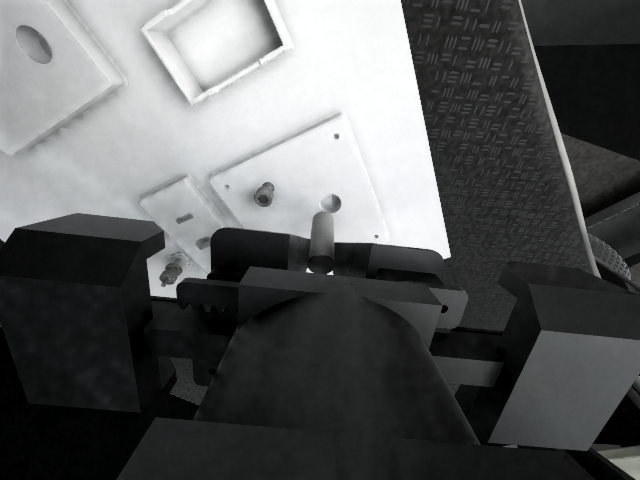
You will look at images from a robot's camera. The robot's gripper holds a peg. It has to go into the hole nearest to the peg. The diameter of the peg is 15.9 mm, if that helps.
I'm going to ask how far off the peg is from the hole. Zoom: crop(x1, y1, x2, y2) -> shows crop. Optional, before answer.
crop(270, 180, 380, 290)
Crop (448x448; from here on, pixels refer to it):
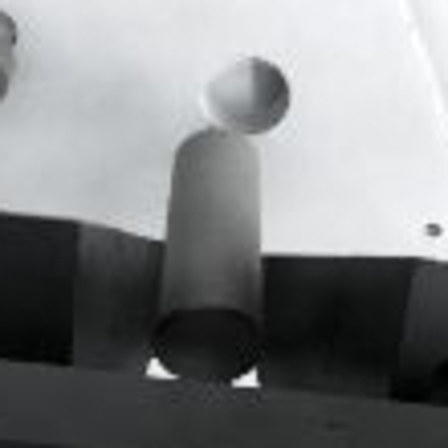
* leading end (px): (217, 164)
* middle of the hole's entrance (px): (244, 97)
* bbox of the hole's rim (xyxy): [200, 57, 289, 136]
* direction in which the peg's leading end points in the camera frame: [0.04, -0.60, 0.80]
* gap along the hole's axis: 18.5 mm
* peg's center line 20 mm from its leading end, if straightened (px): (215, 229)
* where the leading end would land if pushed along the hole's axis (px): (218, 113)
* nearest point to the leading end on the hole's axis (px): (246, 148)
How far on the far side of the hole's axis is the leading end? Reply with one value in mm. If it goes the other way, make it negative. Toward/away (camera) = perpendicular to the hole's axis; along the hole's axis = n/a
3.5
